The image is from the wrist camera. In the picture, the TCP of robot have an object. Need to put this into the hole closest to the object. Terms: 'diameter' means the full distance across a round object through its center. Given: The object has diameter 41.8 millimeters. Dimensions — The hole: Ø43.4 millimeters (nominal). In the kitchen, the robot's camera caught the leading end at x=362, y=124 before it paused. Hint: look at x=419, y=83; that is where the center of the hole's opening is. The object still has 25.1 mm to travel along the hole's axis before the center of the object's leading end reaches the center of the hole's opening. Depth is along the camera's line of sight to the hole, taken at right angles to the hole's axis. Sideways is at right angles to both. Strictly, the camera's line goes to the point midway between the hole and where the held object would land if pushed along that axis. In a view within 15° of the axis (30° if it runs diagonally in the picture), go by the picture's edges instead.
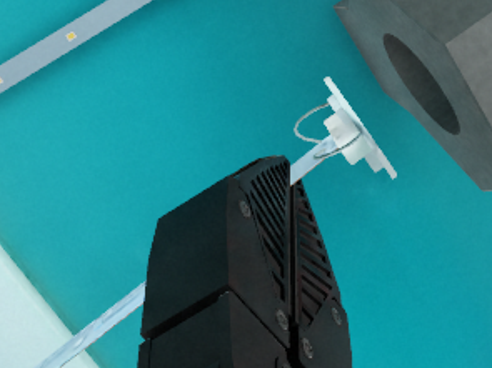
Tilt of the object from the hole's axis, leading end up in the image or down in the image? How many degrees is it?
1° up

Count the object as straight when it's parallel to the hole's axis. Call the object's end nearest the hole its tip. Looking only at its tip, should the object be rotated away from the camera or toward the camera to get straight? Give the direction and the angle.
Away from the camera, 6°

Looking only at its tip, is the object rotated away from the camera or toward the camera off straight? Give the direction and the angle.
Toward the camera, 6°

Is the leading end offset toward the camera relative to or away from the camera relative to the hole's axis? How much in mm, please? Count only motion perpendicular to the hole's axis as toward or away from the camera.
Hard to tell from this view: somewhere between 5 mm toward and 6 mm away. A closer look or another angle would help.

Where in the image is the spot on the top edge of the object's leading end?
x=328, y=76

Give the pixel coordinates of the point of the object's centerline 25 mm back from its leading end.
x=305, y=165

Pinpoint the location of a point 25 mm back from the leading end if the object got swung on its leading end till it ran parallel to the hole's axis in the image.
x=304, y=165

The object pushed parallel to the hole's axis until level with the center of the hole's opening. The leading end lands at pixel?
x=417, y=84
